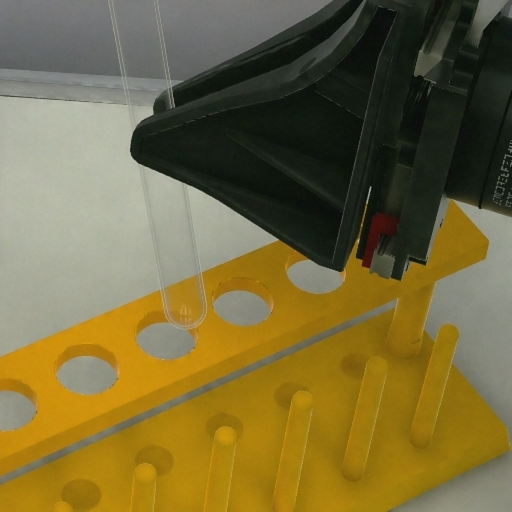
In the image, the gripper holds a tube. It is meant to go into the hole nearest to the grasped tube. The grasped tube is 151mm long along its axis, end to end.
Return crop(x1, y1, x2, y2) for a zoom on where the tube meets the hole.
crop(70, 220, 320, 470)
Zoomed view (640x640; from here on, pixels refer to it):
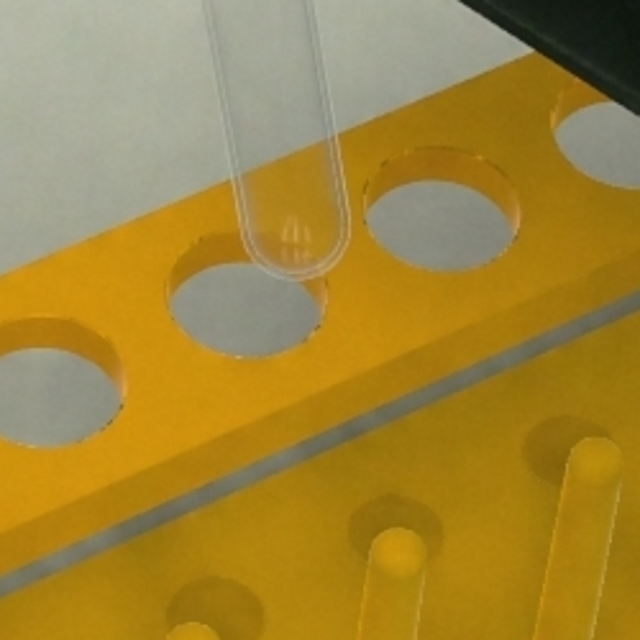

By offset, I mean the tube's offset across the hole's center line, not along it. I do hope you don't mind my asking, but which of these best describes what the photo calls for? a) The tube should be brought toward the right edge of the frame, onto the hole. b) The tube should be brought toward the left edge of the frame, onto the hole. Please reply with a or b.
b

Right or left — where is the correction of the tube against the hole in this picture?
Left

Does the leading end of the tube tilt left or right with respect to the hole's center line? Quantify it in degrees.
Right, 12 degrees

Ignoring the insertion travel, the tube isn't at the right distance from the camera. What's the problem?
It's too close to the camera.

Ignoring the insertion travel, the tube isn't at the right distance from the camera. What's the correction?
Move it farther from the camera.

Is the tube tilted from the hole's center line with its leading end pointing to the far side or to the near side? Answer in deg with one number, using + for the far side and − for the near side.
-11

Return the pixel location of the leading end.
x=303, y=268

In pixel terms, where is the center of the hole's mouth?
x=246, y=292

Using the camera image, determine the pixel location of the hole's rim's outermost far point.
x=253, y=230

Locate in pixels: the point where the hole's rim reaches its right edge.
x=327, y=300

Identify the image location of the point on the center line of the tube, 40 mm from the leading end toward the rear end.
x=262, y=32

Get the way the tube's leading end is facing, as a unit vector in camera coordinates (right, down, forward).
[0.11, 0.79, 0.60]

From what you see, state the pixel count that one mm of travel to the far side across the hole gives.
5.7

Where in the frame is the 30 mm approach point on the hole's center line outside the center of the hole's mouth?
x=260, y=151

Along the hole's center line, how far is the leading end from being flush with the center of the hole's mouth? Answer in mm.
9.8 mm

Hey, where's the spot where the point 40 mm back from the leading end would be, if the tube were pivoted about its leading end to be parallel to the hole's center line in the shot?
x=324, y=74

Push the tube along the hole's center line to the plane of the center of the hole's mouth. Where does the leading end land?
x=298, y=313
